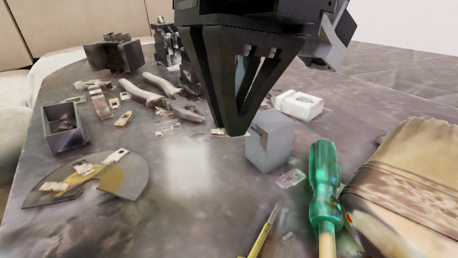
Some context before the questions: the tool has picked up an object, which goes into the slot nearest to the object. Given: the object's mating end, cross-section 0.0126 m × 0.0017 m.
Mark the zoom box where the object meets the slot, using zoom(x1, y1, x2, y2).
zoom(190, 90, 290, 190)
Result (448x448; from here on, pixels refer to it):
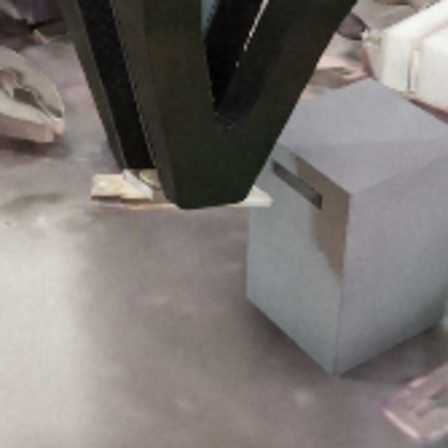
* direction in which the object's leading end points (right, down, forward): [0.81, 0.05, 0.58]
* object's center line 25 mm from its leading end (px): [139, 183]

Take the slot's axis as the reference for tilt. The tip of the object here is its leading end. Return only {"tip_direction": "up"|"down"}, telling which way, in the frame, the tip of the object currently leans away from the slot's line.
{"tip_direction": "down"}
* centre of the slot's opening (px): [295, 183]
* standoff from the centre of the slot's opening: 9.6 mm
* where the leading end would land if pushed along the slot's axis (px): [292, 172]

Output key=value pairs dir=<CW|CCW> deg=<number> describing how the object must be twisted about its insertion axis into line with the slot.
dir=CW deg=6.8

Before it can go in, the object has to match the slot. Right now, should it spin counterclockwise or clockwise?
clockwise
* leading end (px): [252, 189]
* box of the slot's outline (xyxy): [272, 159, 318, 207]

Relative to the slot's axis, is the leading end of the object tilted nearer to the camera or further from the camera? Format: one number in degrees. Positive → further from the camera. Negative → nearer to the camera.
+12.7

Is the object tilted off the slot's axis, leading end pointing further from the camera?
yes
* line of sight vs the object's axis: 50.3 deg
